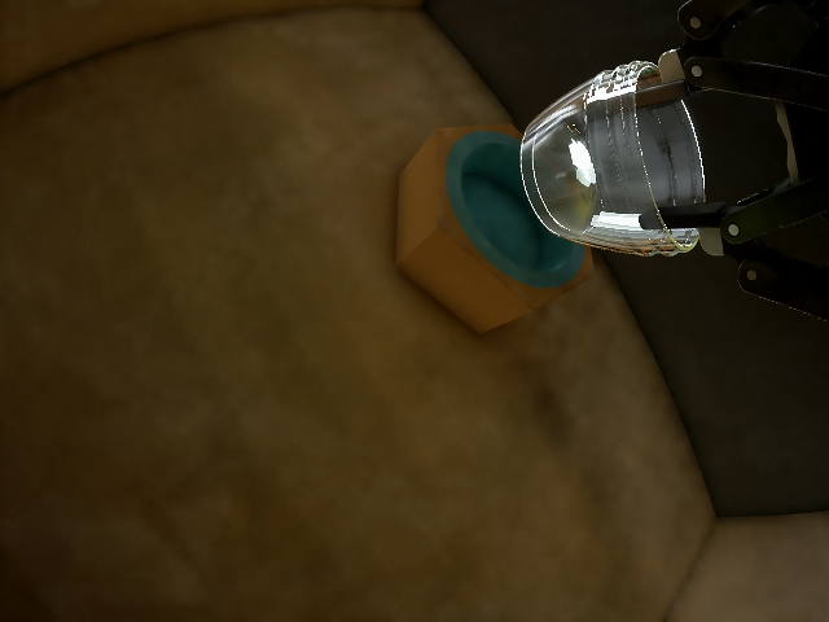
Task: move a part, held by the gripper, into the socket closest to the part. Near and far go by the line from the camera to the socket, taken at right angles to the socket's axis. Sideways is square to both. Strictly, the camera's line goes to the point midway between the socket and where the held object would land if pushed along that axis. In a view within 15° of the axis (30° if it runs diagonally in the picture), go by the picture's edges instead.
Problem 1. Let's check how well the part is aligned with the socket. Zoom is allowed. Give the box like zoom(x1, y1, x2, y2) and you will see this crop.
zoom(460, 0, 770, 310)
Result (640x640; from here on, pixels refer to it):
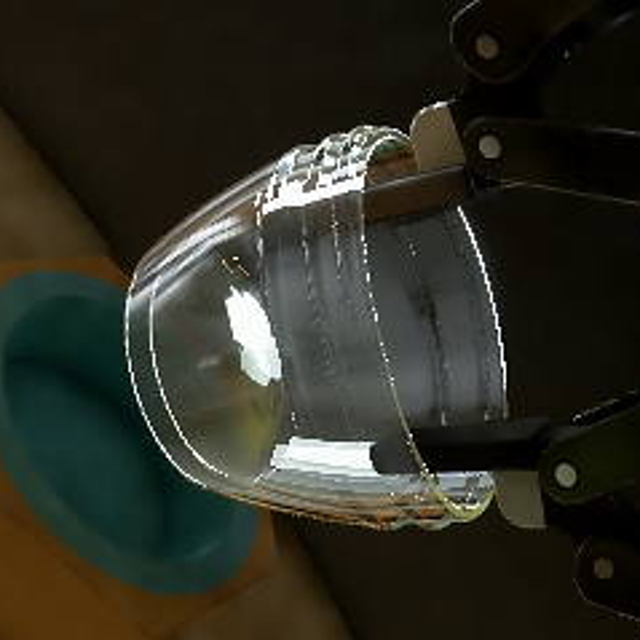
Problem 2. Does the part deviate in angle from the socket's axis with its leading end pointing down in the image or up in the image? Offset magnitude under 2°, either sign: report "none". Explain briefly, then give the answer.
Leading end at (206, 363)
50 mm back along its center line: (387, 331)
If it were straight, that would be at (355, 253)
The difference has a component of 81.4 px down in the image
At about 4.7 px/mm, that's 81.4 / 4.7 = 17.3 mm
Its rear end leans asin(17.3 / 50) = 20° that way, so its leading end points up in the image
So: Up
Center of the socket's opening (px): (130, 420)
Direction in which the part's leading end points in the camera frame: [-0.56, -0.06, 0.83]
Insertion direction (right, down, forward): [-0.44, 0.28, 0.85]
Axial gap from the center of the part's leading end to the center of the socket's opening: 29.3 mm
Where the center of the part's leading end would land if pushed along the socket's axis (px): (133, 417)
